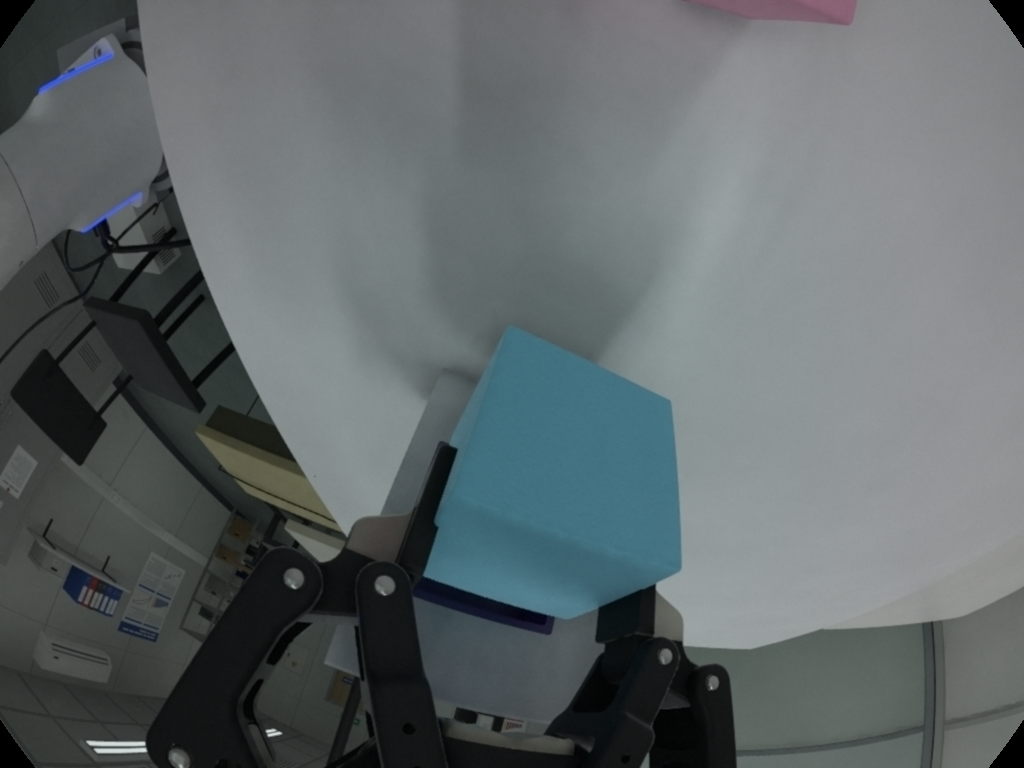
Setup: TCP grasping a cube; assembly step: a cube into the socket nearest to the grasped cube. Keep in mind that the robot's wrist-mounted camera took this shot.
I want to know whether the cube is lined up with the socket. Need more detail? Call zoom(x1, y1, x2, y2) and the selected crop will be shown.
zoom(260, 310, 600, 650)
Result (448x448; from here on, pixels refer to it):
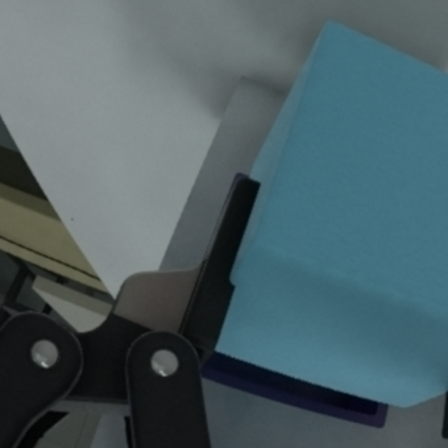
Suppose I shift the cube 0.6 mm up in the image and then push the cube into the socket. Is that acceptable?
No. Swing the cube's rear end 4 degrees left and 5 degrees down in the image, pivoting on its leading end. Then make that move, and guide it straight in.
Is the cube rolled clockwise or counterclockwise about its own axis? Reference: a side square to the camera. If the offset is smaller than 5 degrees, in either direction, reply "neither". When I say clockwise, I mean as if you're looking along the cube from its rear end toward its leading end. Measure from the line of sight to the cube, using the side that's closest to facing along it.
counterclockwise
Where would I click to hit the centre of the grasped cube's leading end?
(325, 280)
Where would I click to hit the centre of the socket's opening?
(305, 298)
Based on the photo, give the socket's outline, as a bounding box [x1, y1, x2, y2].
[179, 183, 409, 416]
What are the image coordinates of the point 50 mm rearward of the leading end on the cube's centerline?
(412, 192)
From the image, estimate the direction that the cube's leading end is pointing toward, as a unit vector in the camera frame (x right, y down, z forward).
[-0.37, 0.62, 0.69]
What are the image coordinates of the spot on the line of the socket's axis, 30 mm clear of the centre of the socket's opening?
(335, 268)
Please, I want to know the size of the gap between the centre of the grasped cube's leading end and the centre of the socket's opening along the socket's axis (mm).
21.1 mm
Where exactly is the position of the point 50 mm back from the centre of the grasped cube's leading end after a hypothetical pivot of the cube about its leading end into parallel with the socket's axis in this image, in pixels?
(398, 208)
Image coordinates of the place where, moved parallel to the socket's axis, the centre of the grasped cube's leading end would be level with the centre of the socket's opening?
(306, 299)
